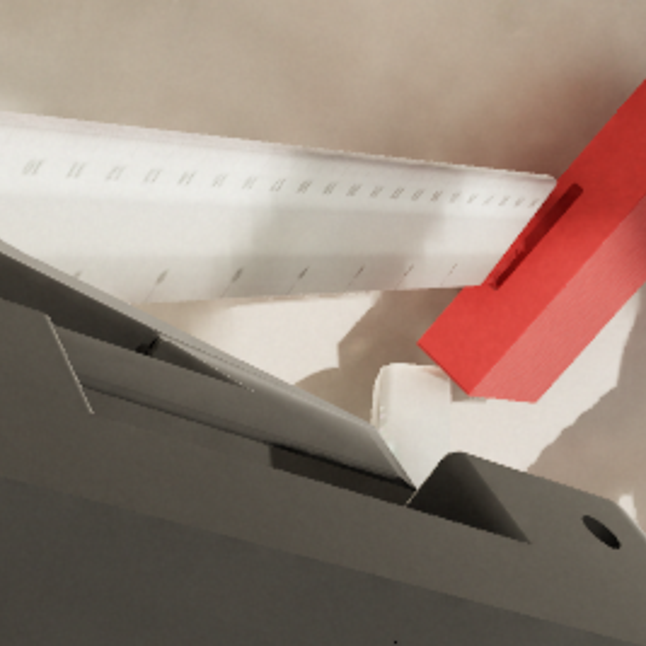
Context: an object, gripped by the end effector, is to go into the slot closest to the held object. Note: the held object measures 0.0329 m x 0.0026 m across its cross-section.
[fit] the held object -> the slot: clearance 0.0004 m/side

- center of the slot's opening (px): x=534, y=237
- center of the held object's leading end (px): x=515, y=231
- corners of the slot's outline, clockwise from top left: x=574, y=181, x=584, y=190, x=495, y=292, x=485, y=283
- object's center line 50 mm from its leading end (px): x=436, y=229
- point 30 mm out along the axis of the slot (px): x=493, y=221
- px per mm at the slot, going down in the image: 4.0
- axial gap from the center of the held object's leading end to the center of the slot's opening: 0.0085 m
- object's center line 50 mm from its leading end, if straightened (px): x=440, y=202
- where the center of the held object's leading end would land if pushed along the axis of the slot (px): x=526, y=235
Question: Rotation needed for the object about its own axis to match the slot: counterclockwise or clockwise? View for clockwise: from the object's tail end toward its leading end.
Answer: clockwise
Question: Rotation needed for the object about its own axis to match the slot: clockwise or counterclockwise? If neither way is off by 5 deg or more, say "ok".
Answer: ok
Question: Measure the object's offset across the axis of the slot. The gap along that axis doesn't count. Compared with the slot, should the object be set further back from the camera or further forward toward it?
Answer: Further forward
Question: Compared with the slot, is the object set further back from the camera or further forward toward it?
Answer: Further back
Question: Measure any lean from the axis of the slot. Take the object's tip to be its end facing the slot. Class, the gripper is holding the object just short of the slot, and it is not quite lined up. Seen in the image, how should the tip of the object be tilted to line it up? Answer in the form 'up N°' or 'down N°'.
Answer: down 7°
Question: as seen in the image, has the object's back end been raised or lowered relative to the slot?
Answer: it's been lowered.
